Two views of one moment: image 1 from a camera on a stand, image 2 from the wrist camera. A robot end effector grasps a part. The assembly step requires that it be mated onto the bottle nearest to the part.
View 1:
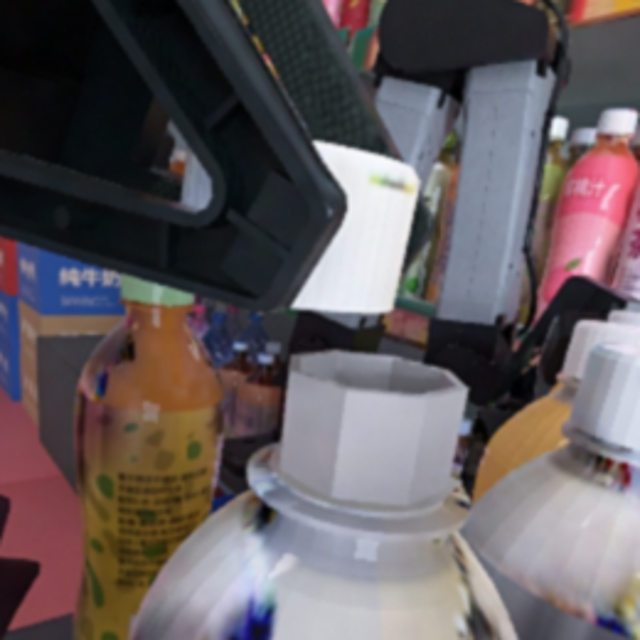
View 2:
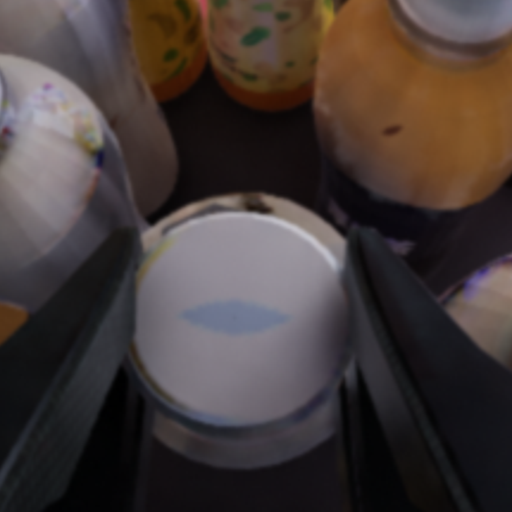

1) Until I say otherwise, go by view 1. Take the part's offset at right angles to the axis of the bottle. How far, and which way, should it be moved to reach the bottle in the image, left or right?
14.2 mm right
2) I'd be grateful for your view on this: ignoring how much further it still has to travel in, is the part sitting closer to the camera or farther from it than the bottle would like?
farther
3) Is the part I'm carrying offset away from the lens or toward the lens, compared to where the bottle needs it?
It's offset away from the lens.
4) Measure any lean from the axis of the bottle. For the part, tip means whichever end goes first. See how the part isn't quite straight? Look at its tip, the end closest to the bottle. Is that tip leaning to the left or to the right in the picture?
Left
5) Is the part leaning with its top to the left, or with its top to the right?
Top to the right
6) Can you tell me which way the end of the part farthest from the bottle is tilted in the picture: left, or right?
Right
